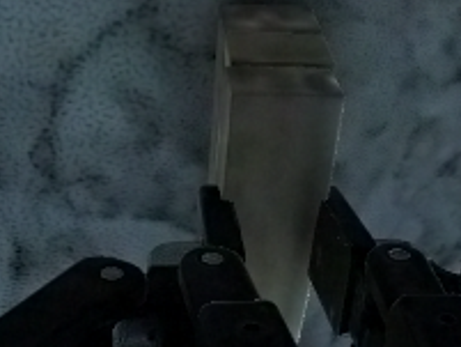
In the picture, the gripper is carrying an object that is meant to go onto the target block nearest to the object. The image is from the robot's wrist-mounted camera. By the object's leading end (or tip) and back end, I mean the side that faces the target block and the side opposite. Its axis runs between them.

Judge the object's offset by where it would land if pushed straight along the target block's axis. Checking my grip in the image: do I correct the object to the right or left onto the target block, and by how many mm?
Right, 2 mm
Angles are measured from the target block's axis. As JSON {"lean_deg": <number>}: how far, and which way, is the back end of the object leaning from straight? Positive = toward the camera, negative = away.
{"lean_deg": 8}
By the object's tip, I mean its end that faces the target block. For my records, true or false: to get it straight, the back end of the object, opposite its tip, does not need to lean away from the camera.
False
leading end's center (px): (262, 203)
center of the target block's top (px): (267, 188)
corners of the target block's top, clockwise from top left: (229, 61), (338, 61), (295, 283), (209, 285)
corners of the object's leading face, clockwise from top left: (224, 64), (330, 67), (289, 310), (203, 311)
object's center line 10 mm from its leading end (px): (267, 226)
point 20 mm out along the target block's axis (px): (279, 242)
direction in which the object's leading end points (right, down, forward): [0.01, -0.45, 0.89]
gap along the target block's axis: 5 mm
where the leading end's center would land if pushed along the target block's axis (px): (259, 189)
